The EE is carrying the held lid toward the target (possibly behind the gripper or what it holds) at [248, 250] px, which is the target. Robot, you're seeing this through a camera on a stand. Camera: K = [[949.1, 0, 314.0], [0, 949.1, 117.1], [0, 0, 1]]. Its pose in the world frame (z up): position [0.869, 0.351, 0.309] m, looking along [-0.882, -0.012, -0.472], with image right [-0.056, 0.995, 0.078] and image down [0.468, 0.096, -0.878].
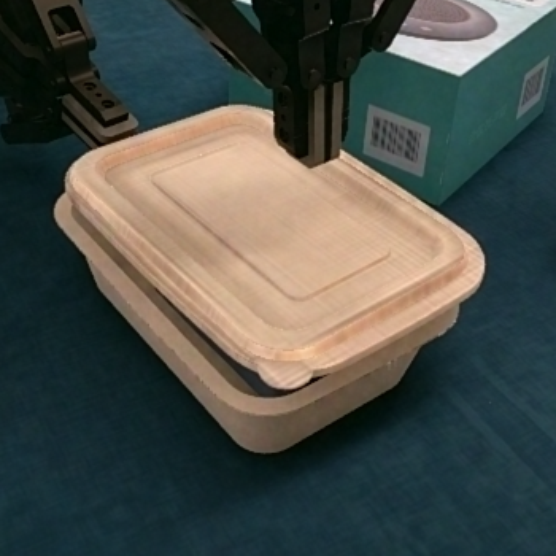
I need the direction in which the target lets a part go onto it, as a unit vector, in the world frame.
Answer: [0.00, 0.00, -1.00]

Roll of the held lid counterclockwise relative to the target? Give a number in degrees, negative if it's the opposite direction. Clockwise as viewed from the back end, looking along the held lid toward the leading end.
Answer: 1

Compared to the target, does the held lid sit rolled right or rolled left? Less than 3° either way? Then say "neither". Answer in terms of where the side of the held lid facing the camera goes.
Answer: neither

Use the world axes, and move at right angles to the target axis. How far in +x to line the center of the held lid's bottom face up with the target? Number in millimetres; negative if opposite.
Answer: -1

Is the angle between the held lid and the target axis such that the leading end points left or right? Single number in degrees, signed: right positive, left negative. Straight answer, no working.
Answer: 1

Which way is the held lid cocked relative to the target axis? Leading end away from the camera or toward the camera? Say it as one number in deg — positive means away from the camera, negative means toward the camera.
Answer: 1

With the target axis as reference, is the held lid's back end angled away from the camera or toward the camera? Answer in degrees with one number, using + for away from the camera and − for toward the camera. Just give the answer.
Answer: -1
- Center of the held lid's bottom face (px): (265, 219)
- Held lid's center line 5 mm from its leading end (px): (266, 209)
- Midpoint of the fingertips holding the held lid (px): (113, 133)
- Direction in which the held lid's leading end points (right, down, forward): [-0.05, 0.88, 0.48]
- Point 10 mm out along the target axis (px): (249, 232)
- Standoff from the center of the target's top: 19 mm
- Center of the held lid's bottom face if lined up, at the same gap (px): (250, 216)
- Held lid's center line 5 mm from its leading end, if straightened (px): (266, 209)
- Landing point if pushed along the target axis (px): (263, 252)
